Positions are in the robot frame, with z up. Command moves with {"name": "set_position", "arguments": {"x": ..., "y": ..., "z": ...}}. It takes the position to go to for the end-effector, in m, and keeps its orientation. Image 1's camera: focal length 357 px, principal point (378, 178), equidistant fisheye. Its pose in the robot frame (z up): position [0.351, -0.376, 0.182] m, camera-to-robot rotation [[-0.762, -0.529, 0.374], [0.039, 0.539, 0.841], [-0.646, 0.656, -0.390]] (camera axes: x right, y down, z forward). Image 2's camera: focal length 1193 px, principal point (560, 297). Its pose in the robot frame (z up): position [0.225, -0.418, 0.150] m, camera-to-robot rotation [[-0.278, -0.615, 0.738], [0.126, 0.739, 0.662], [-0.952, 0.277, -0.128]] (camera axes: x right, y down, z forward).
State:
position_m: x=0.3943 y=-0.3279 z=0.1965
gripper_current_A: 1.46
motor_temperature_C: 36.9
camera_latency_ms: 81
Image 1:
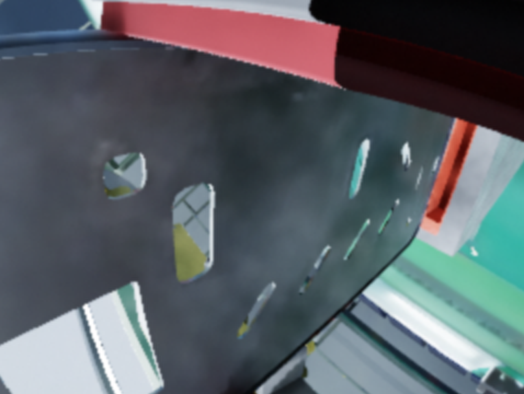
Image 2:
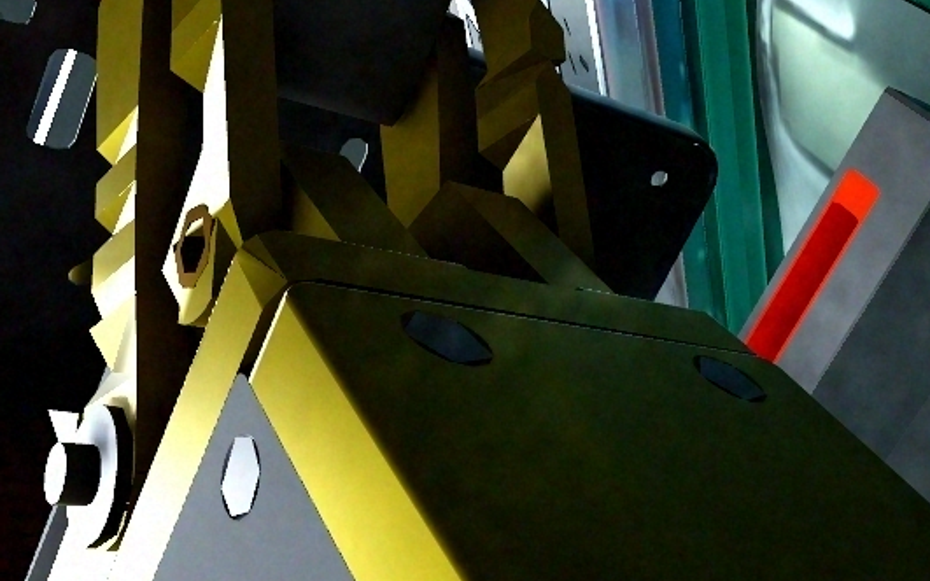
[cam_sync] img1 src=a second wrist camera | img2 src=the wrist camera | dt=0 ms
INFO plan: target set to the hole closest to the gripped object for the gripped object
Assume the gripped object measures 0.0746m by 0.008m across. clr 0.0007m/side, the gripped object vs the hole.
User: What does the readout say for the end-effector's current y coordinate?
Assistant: -0.3279
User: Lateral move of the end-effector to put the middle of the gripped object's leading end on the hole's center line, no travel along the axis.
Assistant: {"name": "set_position", "arguments": {"x": 0.3945, "y": -0.3241, "z": 0.1994}}
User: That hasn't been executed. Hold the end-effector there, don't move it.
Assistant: {"name": "set_position", "arguments": {"x": 0.3943, "y": -0.3279, "z": 0.1965}}
